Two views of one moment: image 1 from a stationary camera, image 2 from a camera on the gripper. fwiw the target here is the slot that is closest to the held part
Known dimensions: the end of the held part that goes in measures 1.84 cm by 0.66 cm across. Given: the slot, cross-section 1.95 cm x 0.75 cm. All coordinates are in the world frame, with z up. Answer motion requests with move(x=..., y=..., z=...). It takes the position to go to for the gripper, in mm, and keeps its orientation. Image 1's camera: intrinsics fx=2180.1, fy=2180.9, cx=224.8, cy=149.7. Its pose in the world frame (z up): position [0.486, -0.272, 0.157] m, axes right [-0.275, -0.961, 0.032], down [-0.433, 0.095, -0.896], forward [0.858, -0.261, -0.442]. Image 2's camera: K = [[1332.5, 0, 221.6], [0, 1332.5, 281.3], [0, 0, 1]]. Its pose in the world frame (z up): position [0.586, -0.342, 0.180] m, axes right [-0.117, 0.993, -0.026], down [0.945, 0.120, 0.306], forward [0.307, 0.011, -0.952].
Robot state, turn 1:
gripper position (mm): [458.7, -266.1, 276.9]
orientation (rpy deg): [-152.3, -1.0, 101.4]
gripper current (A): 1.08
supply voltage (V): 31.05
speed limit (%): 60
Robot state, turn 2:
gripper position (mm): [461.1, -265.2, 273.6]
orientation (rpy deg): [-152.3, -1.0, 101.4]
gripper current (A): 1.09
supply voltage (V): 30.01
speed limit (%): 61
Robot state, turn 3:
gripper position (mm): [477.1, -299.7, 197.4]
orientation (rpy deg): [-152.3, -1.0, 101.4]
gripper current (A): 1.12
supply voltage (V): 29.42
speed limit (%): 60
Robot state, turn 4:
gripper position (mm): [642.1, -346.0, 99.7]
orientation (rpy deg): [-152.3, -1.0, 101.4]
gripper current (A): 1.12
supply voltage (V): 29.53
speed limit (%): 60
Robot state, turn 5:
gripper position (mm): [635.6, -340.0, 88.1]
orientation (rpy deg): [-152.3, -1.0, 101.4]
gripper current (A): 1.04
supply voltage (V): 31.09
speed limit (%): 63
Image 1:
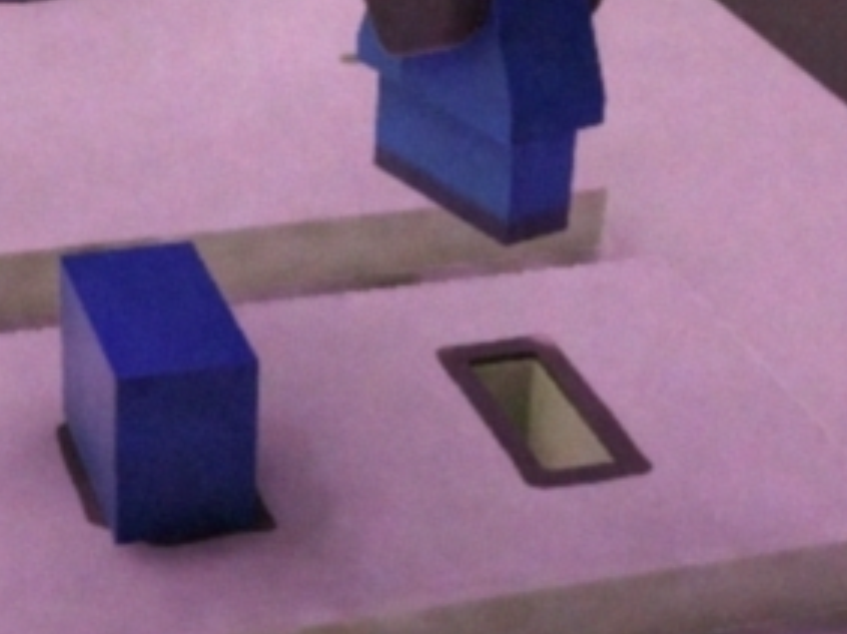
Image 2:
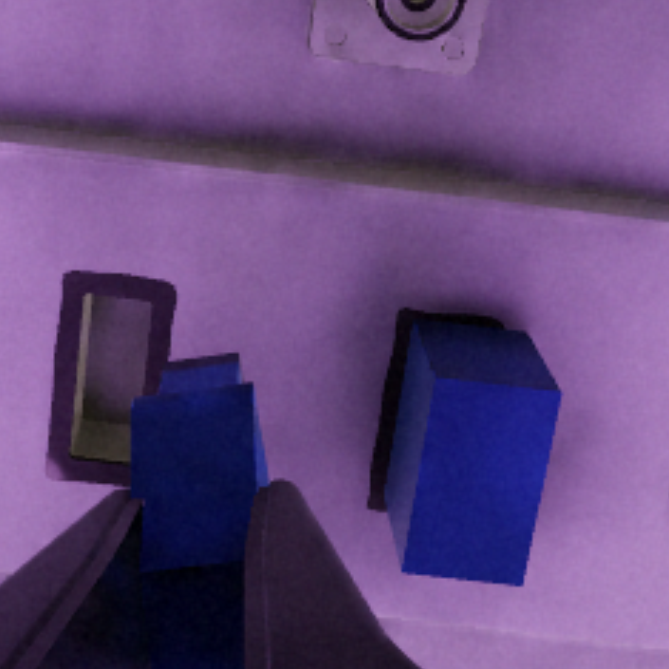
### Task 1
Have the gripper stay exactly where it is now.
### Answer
move(x=635.6, y=-340.0, z=88.1)

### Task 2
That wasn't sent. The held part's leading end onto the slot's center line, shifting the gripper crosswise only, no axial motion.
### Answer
move(x=641.3, y=-351.8, z=88.1)
